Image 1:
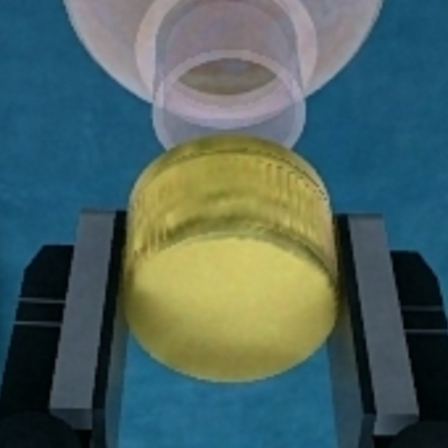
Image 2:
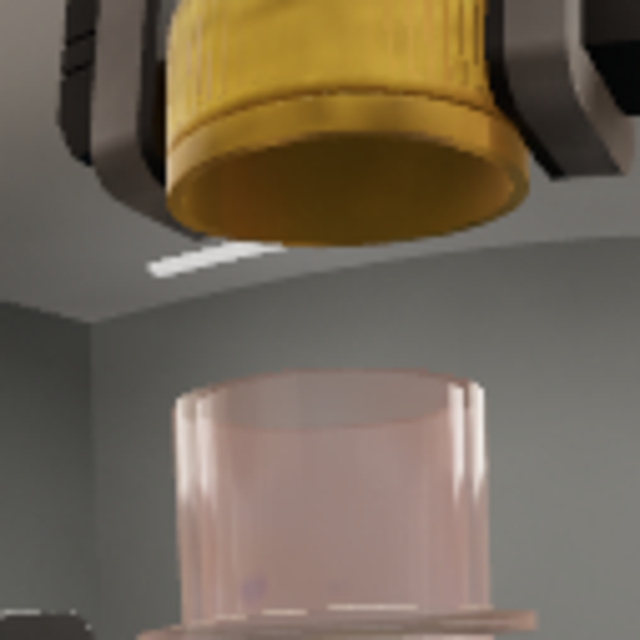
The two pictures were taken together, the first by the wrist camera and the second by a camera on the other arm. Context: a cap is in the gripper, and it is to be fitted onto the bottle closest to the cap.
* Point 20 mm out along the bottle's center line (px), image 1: [230, 191]
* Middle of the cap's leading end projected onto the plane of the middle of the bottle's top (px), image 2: [351, 408]

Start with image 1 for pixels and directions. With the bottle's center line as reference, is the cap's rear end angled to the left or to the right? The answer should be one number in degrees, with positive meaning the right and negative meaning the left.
0
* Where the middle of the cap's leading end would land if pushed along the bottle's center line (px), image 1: [227, 136]
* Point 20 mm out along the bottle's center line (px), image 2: [324, 189]
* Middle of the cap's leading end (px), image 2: [347, 195]

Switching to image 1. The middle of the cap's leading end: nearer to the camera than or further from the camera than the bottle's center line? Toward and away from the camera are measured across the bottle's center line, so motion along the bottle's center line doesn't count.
Further

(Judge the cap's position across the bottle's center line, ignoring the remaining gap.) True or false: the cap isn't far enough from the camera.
False

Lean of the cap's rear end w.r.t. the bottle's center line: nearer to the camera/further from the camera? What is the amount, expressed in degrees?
Nearer, 1°

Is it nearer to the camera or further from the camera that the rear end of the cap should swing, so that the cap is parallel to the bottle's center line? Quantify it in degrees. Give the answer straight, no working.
Further, 1°
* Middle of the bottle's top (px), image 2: [328, 400]
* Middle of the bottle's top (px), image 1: [228, 115]
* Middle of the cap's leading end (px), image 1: [228, 217]
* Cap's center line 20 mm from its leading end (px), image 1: [231, 310]
